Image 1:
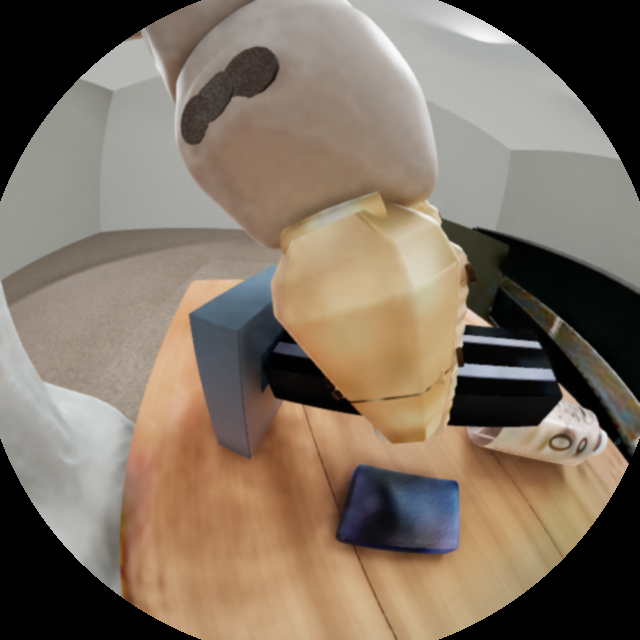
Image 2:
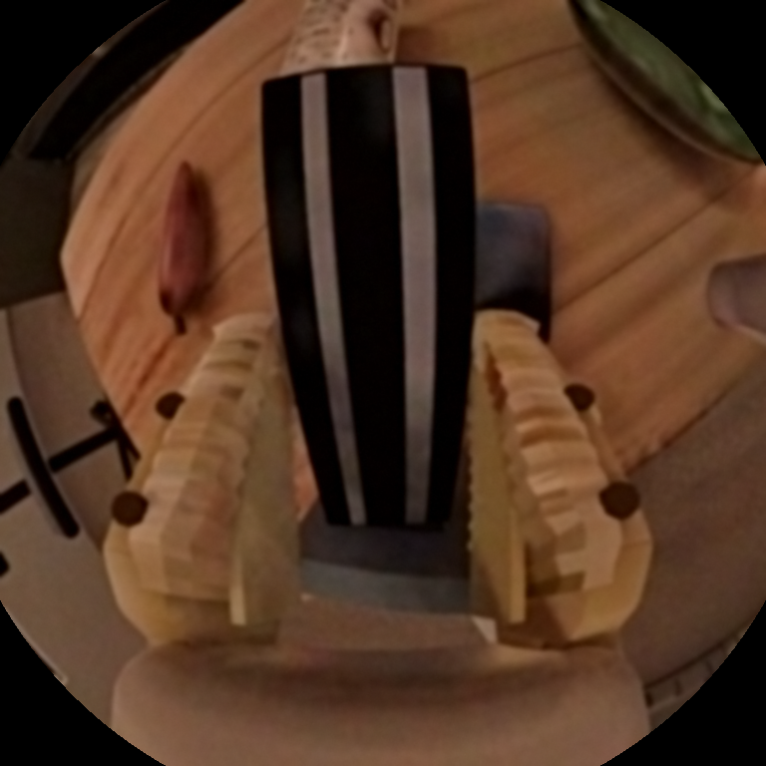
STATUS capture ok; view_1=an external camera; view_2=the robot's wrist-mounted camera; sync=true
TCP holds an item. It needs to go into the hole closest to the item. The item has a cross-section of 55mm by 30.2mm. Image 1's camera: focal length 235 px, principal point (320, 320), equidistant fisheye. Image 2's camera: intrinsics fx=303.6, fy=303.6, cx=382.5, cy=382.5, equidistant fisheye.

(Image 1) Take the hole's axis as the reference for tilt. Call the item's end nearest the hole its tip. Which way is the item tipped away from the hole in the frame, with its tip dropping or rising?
dropping
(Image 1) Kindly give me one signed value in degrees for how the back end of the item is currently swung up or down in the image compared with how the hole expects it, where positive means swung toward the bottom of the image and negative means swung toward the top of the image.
-8°
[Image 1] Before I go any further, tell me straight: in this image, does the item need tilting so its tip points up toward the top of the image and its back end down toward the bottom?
Yes
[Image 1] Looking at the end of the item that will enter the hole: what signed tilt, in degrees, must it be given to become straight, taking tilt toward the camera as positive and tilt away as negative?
10°
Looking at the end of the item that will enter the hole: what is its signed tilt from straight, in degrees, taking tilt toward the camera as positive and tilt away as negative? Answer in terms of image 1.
-10°
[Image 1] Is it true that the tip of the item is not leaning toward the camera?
Yes
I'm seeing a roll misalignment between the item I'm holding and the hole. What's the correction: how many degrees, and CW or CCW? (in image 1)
11° CW
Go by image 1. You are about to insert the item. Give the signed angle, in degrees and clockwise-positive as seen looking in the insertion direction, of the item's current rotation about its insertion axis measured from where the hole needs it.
-11°
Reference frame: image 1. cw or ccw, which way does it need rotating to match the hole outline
cw
